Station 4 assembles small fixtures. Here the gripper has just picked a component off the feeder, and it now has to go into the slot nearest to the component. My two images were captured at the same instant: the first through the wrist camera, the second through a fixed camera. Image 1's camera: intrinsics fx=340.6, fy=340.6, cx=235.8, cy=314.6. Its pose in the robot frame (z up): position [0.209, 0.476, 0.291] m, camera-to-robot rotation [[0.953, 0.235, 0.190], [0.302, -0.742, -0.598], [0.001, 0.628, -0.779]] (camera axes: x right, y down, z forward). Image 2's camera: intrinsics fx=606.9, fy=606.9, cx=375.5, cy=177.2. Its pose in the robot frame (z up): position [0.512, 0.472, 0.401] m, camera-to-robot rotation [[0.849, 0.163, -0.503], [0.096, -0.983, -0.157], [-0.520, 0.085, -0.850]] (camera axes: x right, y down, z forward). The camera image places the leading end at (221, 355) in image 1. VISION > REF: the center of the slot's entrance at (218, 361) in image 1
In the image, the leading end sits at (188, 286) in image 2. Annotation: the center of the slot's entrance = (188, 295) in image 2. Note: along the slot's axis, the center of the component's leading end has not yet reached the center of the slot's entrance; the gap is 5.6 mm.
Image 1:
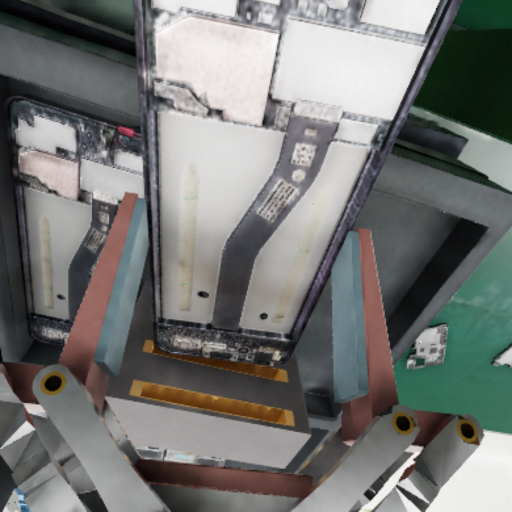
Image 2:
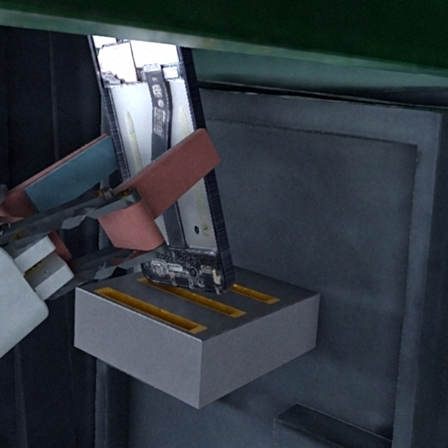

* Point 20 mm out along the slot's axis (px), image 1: (228, 337)
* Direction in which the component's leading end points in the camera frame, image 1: [-0.15, 0.65, 0.75]
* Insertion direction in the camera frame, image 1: [-0.30, 0.74, 0.60]
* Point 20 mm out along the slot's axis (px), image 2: (190, 263)
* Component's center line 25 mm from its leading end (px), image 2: (180, 247)
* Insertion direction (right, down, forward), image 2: [-0.10, 0.98, 0.16]
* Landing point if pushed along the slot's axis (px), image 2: (188, 295)
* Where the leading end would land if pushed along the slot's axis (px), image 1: (218, 361)

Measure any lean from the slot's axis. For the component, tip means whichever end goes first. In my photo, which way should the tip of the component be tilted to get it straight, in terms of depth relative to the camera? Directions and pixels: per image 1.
Toward the camera

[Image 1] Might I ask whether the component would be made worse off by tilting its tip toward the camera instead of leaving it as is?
No

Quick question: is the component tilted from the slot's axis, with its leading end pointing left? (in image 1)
No

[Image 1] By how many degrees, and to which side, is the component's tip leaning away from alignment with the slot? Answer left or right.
6 degrees, right
